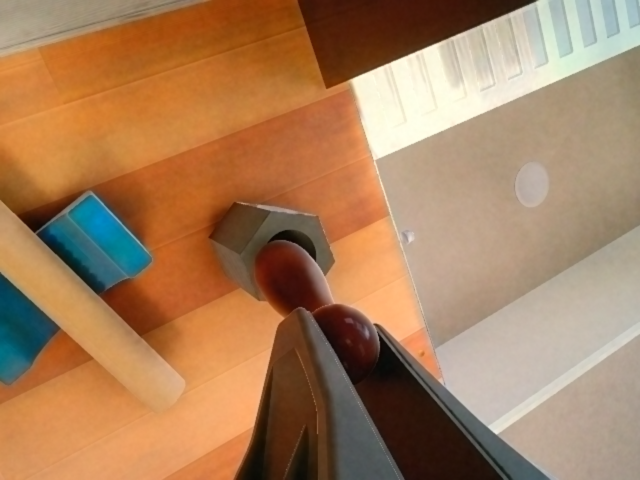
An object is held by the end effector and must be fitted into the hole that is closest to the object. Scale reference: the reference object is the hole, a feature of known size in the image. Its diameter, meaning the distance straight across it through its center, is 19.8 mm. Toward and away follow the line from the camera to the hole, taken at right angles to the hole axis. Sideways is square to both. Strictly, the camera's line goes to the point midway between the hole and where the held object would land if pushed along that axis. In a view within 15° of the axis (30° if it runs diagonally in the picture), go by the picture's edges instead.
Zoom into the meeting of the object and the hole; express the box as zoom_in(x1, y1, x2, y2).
zoom_in(170, 170, 390, 390)
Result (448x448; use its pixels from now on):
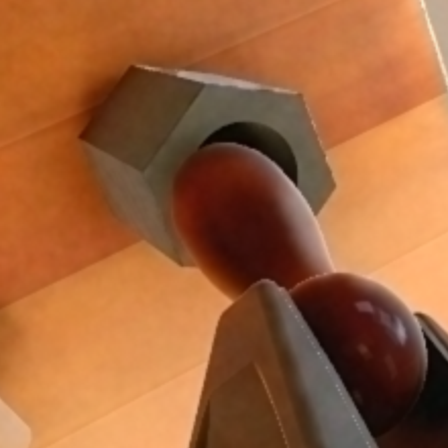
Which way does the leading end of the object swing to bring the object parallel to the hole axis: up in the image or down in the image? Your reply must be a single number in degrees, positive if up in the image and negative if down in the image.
-9
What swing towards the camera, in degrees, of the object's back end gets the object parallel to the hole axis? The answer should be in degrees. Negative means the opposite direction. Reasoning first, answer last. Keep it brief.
Leading end at [221, 191]
50 mm back along its center line: [308, 309]
If it were straight, that would be at [361, 260]
The difference has a component of 25.3 px closer to the camera
At about 7.16 px/mm, that's 25.3 / 7.16 = 3.5 mm
Its back end leans asin(3.5 / 50) = 4° that way, so its leading end points farther from the camera
=> -4
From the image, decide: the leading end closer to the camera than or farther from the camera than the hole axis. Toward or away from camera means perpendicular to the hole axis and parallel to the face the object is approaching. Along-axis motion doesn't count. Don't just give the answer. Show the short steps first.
Leading end at [221, 191], hole at [243, 179]
Gap along the axis ≈ 3.8 mm
Pushed straight in, it lands at [213, 188]
Its miss has a component of 24.3 px closer to the camera
Scale that way ≈ 5.54 px/mm
Offset = 24.3 / 5.54 = 4.4 mm
=> Closer
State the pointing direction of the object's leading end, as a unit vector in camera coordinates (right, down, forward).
[-0.28, -0.24, 0.93]
